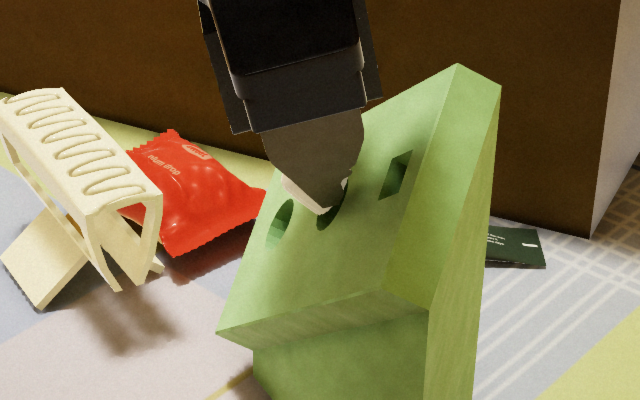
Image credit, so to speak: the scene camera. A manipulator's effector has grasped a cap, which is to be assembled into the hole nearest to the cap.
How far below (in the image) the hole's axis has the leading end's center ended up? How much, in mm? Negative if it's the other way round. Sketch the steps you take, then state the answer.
Leading end at [331, 190], hole at [332, 202]
Gap along the axis ≈ 1.2 mm
Pushed straight in, it lands at [335, 192]
Its miss has a component of 9.9 px toward the top of the picture
Scale that way ≈ 3.59 px/mm
Offset = 9.9 / 3.59 = 2.8 mm
So: -2.8

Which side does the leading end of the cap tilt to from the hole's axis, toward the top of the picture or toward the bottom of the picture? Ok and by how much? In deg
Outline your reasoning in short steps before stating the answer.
Leading end at [331, 190]
10 mm back along its center line: [302, 173]
If it were straight, that would be at [300, 176]
The difference has a component of 3.5 px toward the top of the picture
At about 3.62 px/mm, that's 3.5 / 3.62 = 1.0 mm
Its back end leans asin(1.0 / 10) = 6° that way, so its leading end points toward the bottom of the picture
So: down, 6°

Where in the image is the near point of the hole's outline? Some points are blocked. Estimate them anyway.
[341, 206]

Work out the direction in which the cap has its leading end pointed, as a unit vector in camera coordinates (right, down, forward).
[0.80, 0.49, 0.35]
